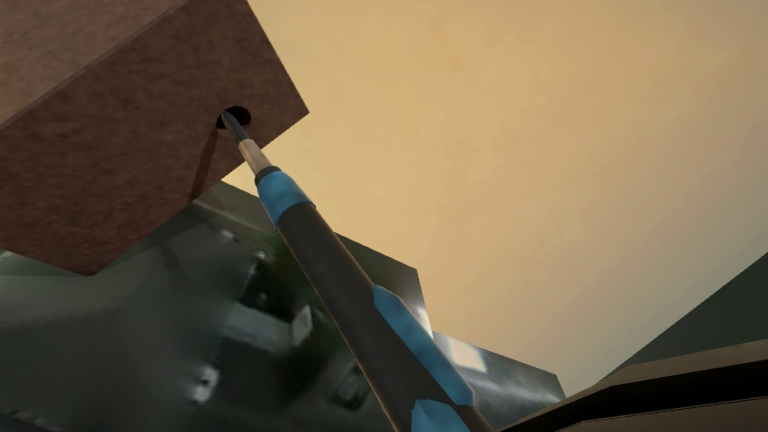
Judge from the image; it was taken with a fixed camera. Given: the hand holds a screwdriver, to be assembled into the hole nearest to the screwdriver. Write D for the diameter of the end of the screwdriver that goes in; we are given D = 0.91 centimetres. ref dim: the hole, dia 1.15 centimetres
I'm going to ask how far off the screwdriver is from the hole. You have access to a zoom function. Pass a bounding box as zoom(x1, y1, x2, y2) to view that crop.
zoom(150, 50, 310, 210)
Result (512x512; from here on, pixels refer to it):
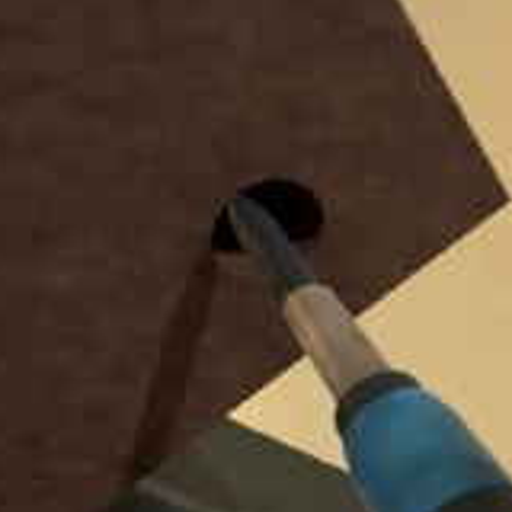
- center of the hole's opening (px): [268, 229]
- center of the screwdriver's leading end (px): [237, 201]
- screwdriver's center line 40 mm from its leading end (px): [432, 486]
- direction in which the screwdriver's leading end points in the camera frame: [-0.57, -0.69, 0.45]
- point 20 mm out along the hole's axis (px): [366, 353]
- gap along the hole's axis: 1.7 mm
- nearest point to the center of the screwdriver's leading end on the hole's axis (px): [276, 239]
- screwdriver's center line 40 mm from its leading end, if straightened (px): [454, 478]
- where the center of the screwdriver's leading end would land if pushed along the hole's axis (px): [229, 191]
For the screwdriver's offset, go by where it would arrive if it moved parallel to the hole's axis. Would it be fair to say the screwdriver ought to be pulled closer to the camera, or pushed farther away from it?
pushed
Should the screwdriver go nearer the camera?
No
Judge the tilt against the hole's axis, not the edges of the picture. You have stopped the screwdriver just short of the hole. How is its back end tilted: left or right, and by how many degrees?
Left, 3°
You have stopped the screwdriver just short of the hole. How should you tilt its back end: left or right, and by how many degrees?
Right, 3°
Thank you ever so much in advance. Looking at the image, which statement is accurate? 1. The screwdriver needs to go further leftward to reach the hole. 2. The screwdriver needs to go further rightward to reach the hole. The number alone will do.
2
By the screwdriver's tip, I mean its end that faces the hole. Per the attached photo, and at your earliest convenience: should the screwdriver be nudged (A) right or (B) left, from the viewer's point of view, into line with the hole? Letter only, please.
A
